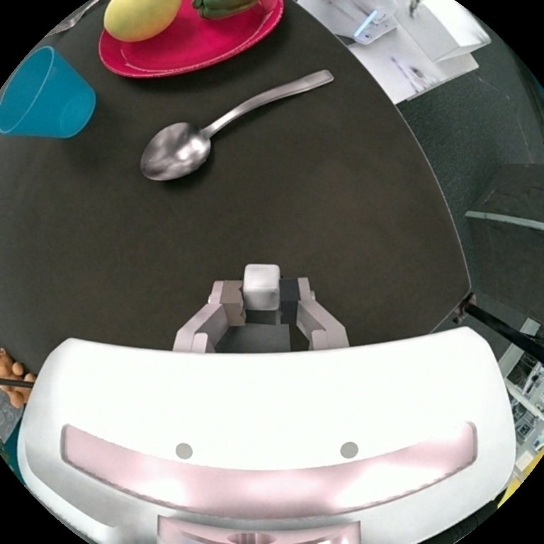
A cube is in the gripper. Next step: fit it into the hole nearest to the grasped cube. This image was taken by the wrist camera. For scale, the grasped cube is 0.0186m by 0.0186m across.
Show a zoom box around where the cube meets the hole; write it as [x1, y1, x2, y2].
[190, 270, 290, 370]
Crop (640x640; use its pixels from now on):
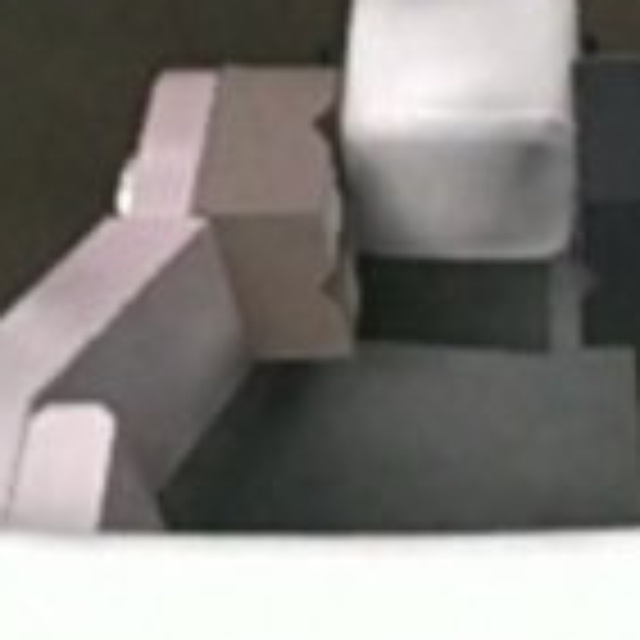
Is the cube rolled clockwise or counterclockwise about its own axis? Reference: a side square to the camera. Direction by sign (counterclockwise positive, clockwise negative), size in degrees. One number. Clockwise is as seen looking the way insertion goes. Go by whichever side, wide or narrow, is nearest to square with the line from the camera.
-1
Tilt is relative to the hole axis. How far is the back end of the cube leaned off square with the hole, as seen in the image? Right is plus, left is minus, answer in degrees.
-8°
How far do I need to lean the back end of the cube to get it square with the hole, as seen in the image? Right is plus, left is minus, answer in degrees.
8°
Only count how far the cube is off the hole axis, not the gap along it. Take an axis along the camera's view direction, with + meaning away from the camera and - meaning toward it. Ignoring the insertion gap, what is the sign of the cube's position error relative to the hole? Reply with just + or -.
-
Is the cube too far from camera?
No
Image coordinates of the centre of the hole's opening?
[450, 240]
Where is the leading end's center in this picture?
[462, 180]
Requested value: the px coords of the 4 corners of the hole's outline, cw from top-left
[336, 131], [567, 154], [575, 357], [319, 335]
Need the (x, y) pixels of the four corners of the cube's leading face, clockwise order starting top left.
[368, 102], [559, 105], [566, 266], [355, 263]
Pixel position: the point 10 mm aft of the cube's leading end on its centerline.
[462, 106]
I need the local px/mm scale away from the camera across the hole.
8.6
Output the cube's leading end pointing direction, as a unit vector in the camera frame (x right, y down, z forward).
[-0.04, 0.71, 0.71]
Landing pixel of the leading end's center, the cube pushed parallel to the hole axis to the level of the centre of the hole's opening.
[444, 253]
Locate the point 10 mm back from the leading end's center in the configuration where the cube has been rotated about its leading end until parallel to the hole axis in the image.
[479, 111]
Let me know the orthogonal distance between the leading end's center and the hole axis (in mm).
1.7 mm
